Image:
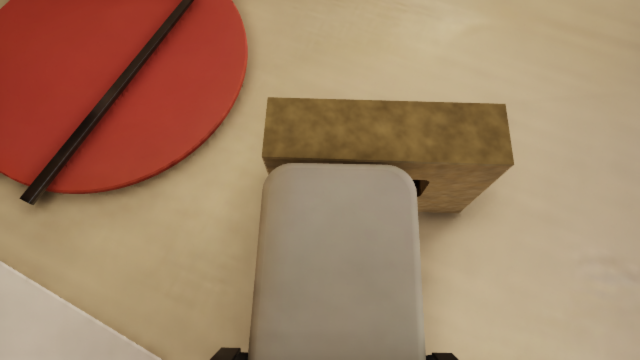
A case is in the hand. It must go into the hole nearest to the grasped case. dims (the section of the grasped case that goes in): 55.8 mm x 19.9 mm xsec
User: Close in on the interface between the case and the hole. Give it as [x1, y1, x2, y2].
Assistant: [170, 0, 530, 360]
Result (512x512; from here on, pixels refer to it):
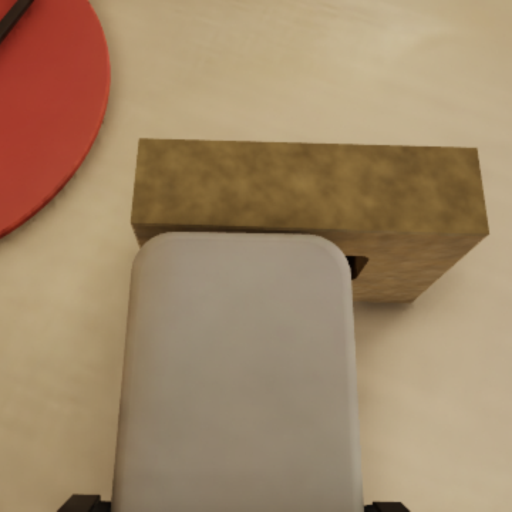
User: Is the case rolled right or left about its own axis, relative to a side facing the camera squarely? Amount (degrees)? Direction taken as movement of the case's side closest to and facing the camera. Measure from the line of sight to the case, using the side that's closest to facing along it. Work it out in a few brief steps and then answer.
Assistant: Across its leading end, its midline runs from (158, 242) to (323, 245)
Square to the camera, that would run from (158, 242) to (324, 245)
So it's rolled about 1° right
Answer: right, 1°
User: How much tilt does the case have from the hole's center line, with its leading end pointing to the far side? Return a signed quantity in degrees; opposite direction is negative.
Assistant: -1
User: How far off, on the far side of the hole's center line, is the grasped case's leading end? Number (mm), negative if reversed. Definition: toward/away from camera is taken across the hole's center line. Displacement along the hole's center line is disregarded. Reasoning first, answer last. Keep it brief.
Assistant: Leading end at (240, 243), hole at (269, 266)
Gap along the axis ≈ 3.5 mm
Pushed straight in, it lands at (241, 232)
Its miss has a component of 33.3 px to the near side
Scale that way ≈ 1.24 px/mm
Offset = 33.3 / 1.24 = 26.9 mm
Answer: -26.9
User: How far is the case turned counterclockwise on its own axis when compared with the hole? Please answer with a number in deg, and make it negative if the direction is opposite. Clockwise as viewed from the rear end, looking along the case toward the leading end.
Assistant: +1
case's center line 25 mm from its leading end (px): (239, 334)
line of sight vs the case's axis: 68°
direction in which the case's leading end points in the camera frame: [0.03, -0.94, 0.35]
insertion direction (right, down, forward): [0.04, -0.93, 0.36]
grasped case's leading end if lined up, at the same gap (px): (269, 276)
